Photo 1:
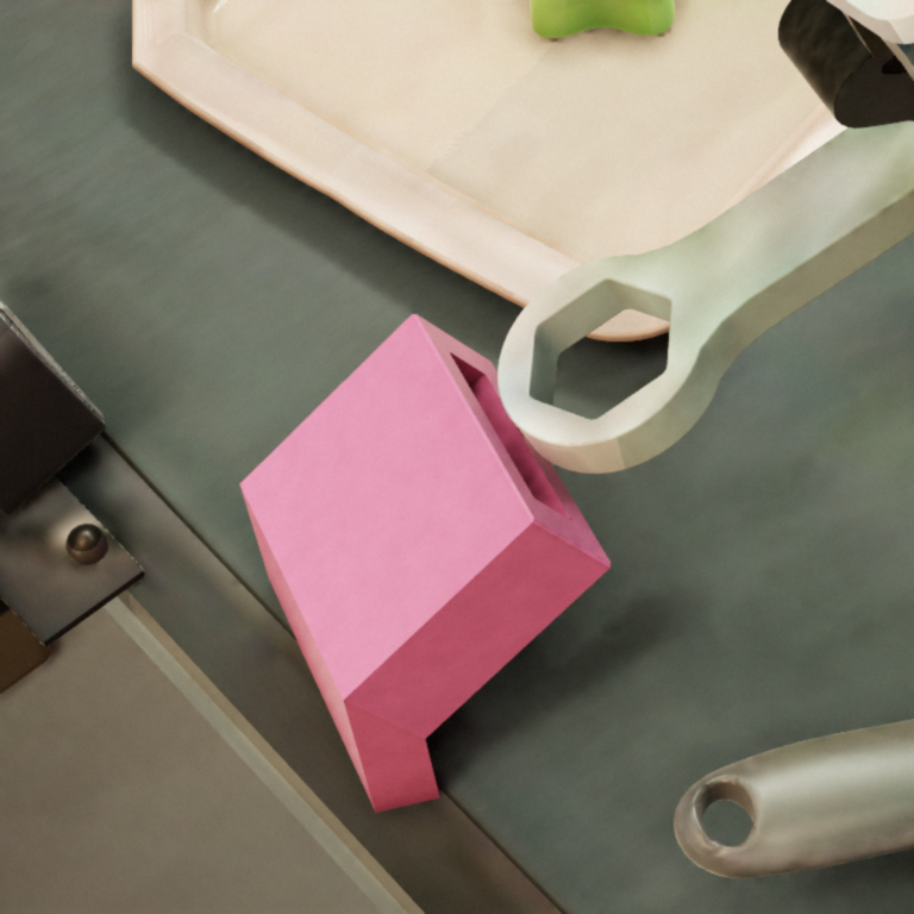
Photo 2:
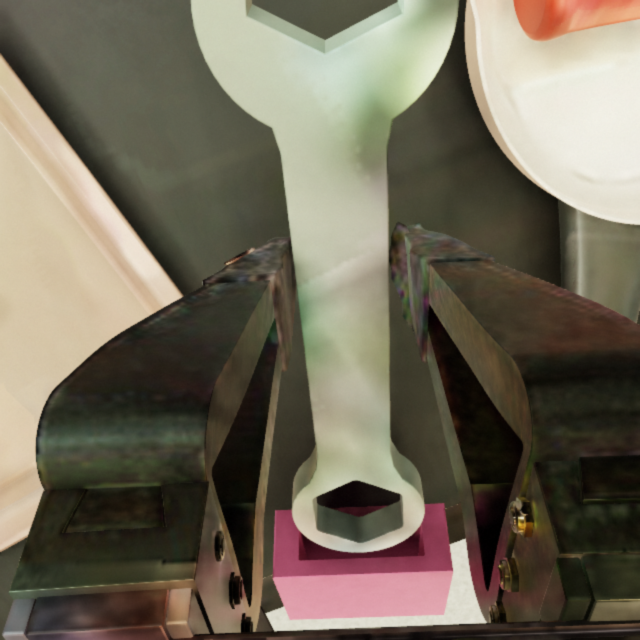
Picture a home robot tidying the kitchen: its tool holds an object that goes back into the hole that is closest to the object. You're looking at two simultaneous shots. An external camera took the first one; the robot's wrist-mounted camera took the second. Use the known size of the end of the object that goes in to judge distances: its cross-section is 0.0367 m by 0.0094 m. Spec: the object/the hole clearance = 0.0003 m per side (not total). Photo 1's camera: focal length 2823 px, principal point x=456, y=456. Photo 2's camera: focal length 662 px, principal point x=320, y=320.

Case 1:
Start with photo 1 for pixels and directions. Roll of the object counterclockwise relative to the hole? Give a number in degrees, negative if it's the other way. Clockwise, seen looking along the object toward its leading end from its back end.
0

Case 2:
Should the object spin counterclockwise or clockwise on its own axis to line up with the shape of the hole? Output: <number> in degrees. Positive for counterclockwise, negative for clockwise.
0

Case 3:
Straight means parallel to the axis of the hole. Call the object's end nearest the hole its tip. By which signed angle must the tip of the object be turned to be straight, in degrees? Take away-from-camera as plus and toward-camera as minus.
+10°

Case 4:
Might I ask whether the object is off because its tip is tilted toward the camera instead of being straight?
Yes

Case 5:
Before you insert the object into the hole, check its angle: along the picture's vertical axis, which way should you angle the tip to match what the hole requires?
Down

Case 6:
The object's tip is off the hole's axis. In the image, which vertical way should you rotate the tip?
Down
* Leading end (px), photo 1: x=517, y=425
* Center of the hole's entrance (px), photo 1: x=509, y=434
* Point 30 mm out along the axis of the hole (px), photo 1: x=639, y=310
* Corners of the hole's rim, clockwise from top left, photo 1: x=448, y=351, x=485, y=374, x=571, y=520, x=534, y=498
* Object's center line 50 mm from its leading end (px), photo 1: x=772, y=255
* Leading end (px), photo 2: x=360, y=539
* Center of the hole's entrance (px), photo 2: x=360, y=541
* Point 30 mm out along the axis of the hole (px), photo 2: x=356, y=499
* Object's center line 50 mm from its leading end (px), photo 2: x=353, y=420
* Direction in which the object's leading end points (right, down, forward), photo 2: [0.07, 0.80, 0.60]
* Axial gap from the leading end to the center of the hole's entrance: 2.0 mm
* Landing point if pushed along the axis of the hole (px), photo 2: x=360, y=541
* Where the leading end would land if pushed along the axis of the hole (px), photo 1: x=508, y=434

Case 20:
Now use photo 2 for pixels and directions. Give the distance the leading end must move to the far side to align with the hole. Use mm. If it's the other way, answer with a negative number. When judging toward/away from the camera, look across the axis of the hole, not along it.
0.1
